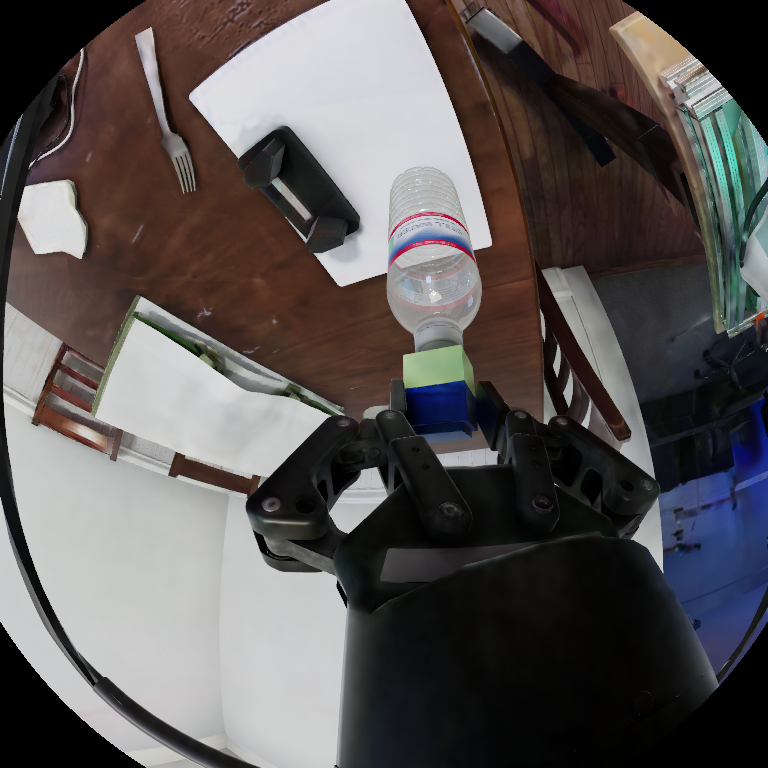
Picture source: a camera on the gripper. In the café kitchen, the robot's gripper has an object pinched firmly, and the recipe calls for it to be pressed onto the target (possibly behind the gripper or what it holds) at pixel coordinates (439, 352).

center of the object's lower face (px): (439, 361)
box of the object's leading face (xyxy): [402, 344, 472, 375]
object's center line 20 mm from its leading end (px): (441, 395)
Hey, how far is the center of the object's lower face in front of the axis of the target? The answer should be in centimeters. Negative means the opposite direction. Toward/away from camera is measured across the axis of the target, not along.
0.0
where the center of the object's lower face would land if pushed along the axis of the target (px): (439, 352)
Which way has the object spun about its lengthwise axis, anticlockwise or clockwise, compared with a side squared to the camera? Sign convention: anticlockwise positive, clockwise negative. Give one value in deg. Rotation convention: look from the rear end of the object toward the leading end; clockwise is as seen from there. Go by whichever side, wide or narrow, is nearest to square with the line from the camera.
15
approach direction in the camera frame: [0.03, -0.88, 0.47]
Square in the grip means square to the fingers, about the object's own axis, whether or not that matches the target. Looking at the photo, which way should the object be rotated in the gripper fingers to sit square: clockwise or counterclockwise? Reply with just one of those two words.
clockwise
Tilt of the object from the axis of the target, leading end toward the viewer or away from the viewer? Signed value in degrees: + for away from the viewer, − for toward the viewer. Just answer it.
-8
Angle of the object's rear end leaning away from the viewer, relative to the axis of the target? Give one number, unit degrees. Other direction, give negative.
8
